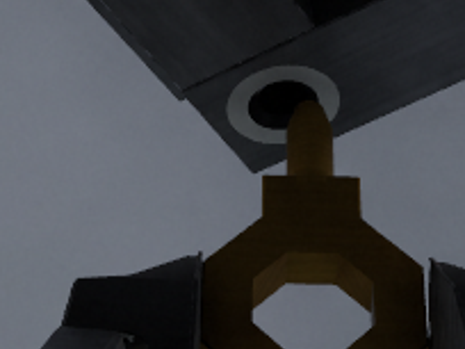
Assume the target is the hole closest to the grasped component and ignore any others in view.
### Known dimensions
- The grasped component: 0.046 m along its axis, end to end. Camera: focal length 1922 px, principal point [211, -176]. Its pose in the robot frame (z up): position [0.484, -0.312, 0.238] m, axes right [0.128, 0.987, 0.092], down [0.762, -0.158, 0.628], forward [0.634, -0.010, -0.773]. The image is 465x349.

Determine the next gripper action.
Swing the grasped component's rear end 7° to the right, pivoting on its leading end. Move the grasped component 3 mm to the left and 2 mm further from the camera. Then slide it straight in.
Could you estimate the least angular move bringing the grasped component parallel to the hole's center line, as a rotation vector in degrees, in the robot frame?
[-7, 1, 0]
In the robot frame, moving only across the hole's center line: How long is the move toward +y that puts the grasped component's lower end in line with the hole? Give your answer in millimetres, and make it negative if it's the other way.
-3
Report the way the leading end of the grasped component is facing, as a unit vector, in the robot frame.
[0.01, 0.12, -0.99]
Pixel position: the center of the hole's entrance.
[283, 105]
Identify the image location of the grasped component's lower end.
[309, 108]
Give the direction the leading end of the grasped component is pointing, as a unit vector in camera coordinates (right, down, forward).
[0.03, -0.63, 0.77]
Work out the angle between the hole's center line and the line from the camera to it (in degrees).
48
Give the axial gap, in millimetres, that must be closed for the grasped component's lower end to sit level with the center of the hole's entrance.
3 mm
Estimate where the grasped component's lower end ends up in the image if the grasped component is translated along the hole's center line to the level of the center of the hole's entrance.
[305, 89]
